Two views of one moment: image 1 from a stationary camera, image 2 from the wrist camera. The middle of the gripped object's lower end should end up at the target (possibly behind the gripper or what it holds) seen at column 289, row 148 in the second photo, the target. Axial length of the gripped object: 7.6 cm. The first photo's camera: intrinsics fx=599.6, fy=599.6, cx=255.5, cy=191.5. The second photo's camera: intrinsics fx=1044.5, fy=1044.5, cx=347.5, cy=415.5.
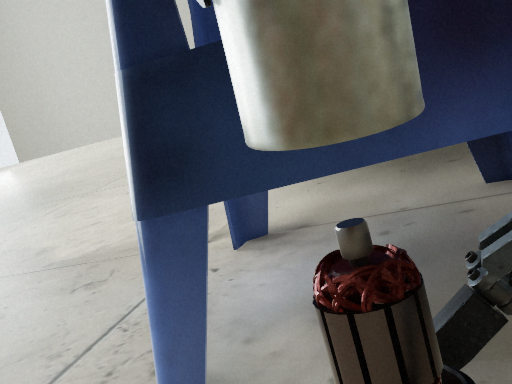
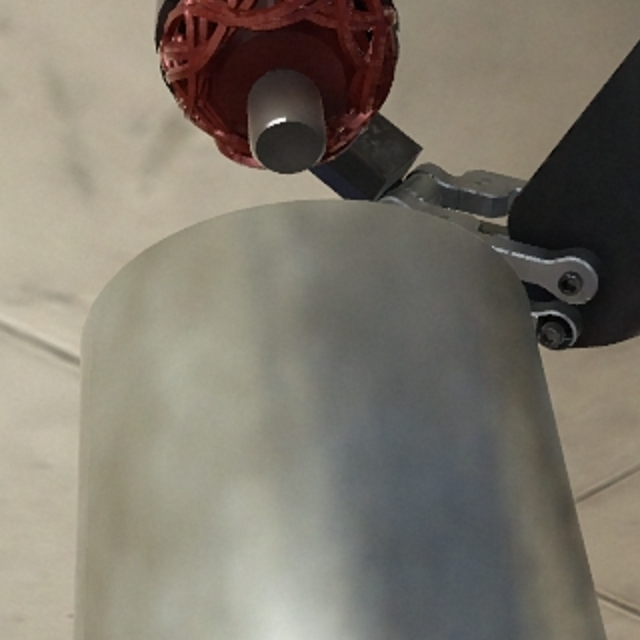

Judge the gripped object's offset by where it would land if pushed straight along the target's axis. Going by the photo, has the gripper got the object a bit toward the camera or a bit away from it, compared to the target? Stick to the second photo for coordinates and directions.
A bit away from the camera, 5.1 mm.
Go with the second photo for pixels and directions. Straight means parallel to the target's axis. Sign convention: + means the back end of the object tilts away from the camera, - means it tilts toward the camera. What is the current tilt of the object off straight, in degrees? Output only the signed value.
+5.2
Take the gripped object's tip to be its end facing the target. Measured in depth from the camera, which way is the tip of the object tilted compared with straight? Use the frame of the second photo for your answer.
Toward the camera
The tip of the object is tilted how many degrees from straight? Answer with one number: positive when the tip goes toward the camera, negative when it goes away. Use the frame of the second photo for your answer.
+5.2°
